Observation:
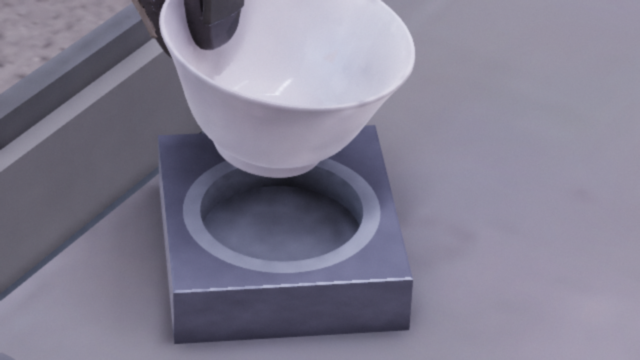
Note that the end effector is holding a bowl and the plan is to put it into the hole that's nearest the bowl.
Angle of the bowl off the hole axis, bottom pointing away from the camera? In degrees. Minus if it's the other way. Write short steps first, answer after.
If it were straight, the bowl would be seen about 54° from end-on
It's seen about 54° from end-on
Its back end leans 54 - 54 = 0°
So: 0
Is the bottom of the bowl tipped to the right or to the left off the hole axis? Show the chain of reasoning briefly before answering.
Bottom at (268, 144)
50 mm back along its center line: (283, 62)
If it were straight, that would be at (269, 61)
The difference has a component of 13.7 px to the right
At about 2.04 px/mm, that's 13.7 / 2.04 = 6.7 mm
Its back end leans asin(6.7 / 50) = 8° that way, so its bottom points to the left
So: left
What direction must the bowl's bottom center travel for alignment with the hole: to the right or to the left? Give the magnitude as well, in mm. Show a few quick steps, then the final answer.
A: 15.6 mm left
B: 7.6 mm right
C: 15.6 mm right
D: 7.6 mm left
Bottom at (268, 144), hole at (281, 209)
Gap along the axis ≈ 32.7 mm
Pushed straight in, it lands at (267, 195)
Its miss has a component of 14.9 px to the left
Scale that way ≈ 1.95 px/mm
Offset = 14.9 / 1.95 = 7.6 mm
So: B
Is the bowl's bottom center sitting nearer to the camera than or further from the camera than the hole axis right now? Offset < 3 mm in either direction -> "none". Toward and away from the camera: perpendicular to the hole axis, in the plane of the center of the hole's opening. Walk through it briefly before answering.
Bottom at (268, 144), hole at (281, 209)
Gap along the axis ≈ 32.7 mm
Pushed straight in, it lands at (267, 195)
Its miss has a component of 13.9 px further from the camera
Scale that way ≈ 1.2 px/mm
Offset = 13.9 / 1.2 = 11.6 mm
So: further
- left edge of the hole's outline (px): (200, 207)
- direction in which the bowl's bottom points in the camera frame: [-0.16, 0.79, 0.59]
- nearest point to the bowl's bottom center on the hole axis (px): (282, 158)
